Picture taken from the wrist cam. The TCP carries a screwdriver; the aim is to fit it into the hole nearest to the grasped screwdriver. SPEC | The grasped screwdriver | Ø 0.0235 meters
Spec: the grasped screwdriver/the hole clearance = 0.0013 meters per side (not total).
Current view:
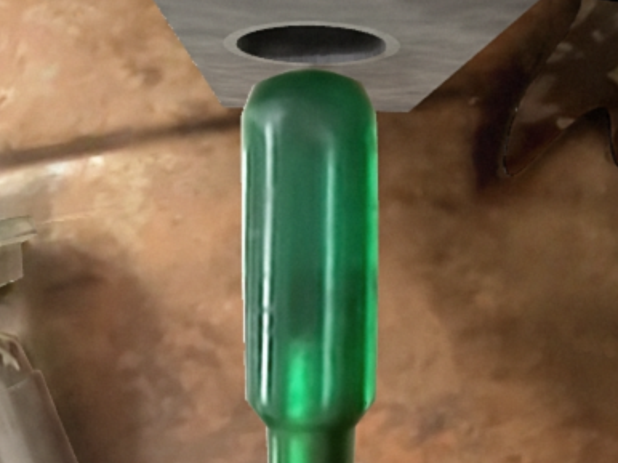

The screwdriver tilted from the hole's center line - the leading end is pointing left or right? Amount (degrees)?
2° left
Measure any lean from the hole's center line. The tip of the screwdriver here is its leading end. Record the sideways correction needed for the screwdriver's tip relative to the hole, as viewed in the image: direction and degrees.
Right, 2°
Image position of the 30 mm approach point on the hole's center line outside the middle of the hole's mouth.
(308, 220)
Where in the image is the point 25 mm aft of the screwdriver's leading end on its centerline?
(309, 214)
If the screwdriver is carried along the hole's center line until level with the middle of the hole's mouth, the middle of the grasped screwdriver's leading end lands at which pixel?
(308, 50)
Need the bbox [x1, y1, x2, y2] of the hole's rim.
[235, 25, 387, 63]
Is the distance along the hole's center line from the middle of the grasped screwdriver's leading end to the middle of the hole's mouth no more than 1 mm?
no
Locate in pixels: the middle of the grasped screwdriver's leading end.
(308, 72)
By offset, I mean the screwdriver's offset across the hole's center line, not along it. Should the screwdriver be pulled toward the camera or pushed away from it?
pulled
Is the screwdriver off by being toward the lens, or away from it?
Away from the lens, 3 mm.
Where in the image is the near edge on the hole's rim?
(312, 25)
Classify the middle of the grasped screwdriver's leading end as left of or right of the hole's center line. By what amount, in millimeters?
1 mm left
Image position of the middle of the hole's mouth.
(311, 46)
